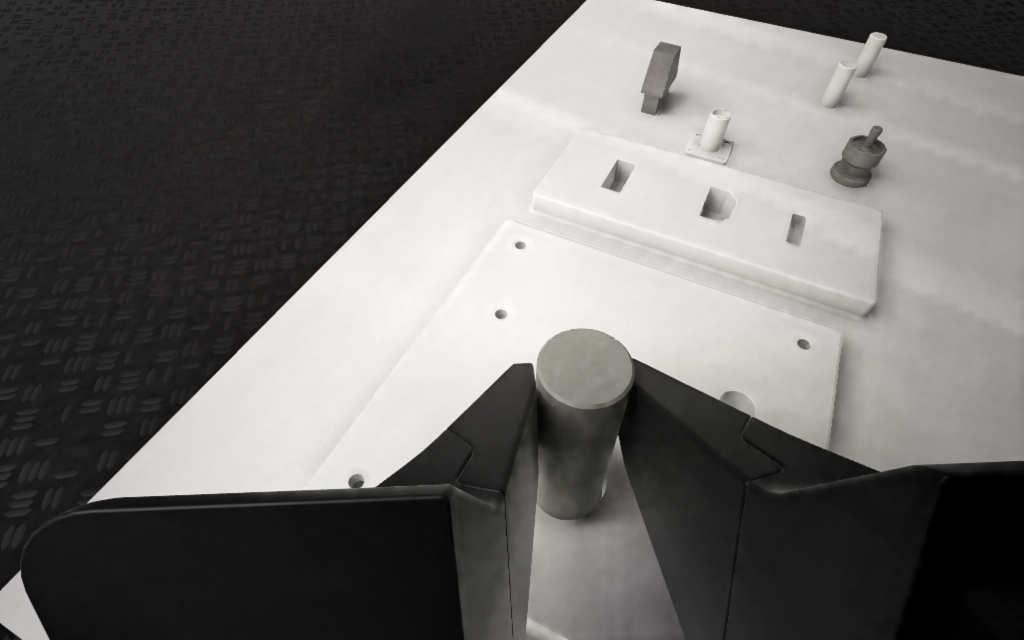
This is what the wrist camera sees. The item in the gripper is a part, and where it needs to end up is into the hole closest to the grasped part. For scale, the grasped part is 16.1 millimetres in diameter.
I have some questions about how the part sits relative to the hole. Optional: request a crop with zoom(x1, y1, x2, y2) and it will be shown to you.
zoom(430, 350, 720, 640)
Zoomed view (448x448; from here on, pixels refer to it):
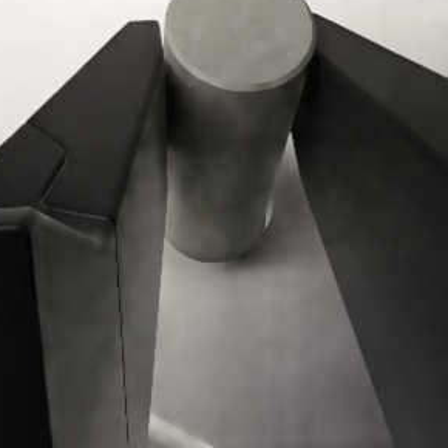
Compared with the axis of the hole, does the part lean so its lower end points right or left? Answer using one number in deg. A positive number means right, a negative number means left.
1.8
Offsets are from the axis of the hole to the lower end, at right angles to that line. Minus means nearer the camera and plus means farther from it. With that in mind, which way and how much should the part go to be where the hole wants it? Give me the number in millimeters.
+3.3 mm
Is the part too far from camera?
No
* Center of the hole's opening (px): [216, 195]
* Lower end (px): [209, 210]
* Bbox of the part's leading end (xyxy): [156, 161, 262, 264]
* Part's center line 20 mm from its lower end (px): [219, 150]
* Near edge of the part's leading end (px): [196, 261]
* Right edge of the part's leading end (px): [261, 225]
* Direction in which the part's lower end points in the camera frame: [0.01, 0.64, 0.77]
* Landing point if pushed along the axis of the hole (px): [208, 214]
